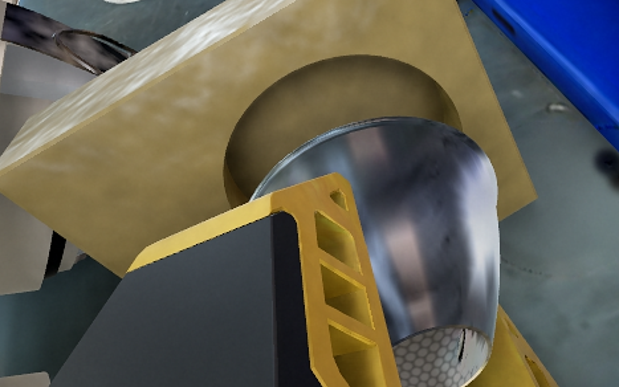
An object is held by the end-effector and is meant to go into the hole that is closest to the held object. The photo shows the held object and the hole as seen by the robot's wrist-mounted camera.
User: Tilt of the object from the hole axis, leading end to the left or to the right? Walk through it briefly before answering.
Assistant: Leading end at (377, 226)
30 mm back along its center line: (406, 312)
If it were straight, that would be at (409, 306)
The difference has a component of 4.6 px to the left
At about 4.16 px/mm, that's 4.6 / 4.16 = 1.1 mm
Its back end leans asin(1.1 / 30) = 2° that way, so its leading end points to the right
So: right
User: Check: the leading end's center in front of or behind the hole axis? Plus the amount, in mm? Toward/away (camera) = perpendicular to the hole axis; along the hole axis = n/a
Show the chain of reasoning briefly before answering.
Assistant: Leading end at (377, 226), hole at (352, 168)
Gap along the axis ≈ 19.5 mm
Pushed straight in, it lands at (362, 187)
Its miss has a component of 20.7 px away from the viewer
Scale that way ≈ 2.48 px/mm
Offset = 20.7 / 2.48 = 8.3 mm
So: 8.3 mm behind
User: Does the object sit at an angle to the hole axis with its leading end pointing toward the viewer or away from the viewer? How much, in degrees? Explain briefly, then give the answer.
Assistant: Leading end at (377, 226)
30 mm back along its center line: (406, 312)
If it were straight, that would be at (409, 306)
The difference has a component of 4.8 px away from the viewer
At about 2.62 px/mm, that's 4.8 / 2.62 = 1.8 mm
Its back end leans asin(1.8 / 30) = 3° that way, so its leading end points toward the viewer
So: 3° toward
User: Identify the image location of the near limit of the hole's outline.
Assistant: (310, 63)
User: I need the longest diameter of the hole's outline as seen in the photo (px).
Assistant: 246
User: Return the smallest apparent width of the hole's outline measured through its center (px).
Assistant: 198
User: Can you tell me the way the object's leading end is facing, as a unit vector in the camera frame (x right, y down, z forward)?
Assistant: [-0.29, -0.54, 0.79]
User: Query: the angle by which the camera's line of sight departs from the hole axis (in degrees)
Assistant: 36
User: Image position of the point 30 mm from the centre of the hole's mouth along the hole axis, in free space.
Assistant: (376, 231)
